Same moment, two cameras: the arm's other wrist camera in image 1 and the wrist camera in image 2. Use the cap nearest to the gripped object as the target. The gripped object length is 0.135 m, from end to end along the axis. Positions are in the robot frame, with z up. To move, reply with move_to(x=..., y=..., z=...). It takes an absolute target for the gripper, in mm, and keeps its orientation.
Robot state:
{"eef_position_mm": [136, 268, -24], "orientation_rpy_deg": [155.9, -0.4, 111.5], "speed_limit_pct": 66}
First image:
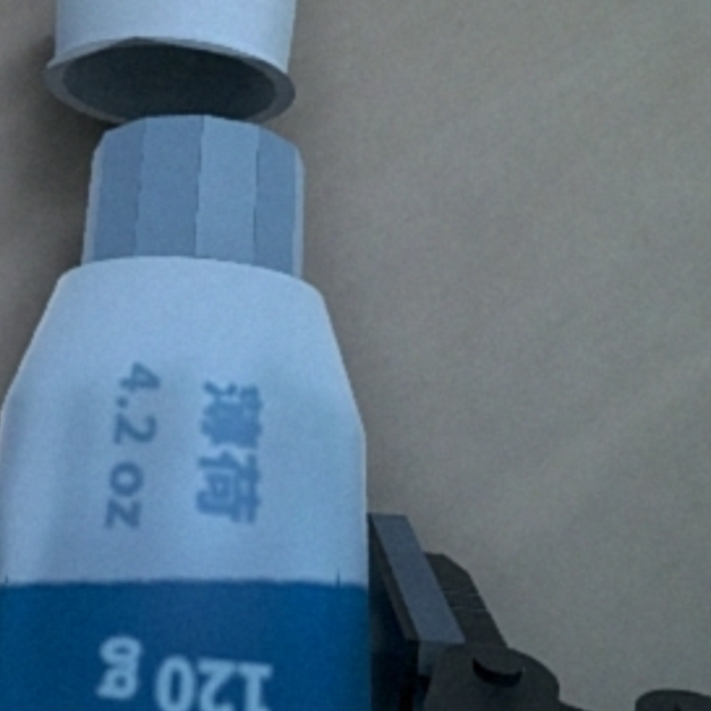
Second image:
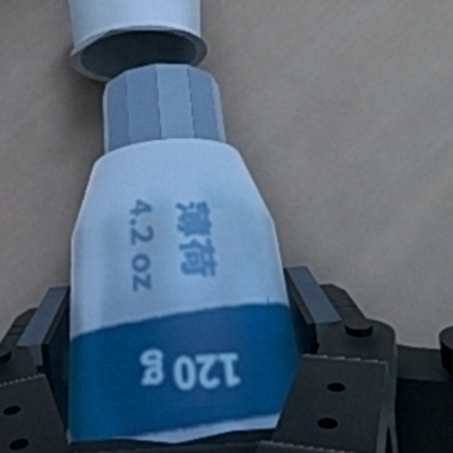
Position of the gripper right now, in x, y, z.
[136, 268, -24]
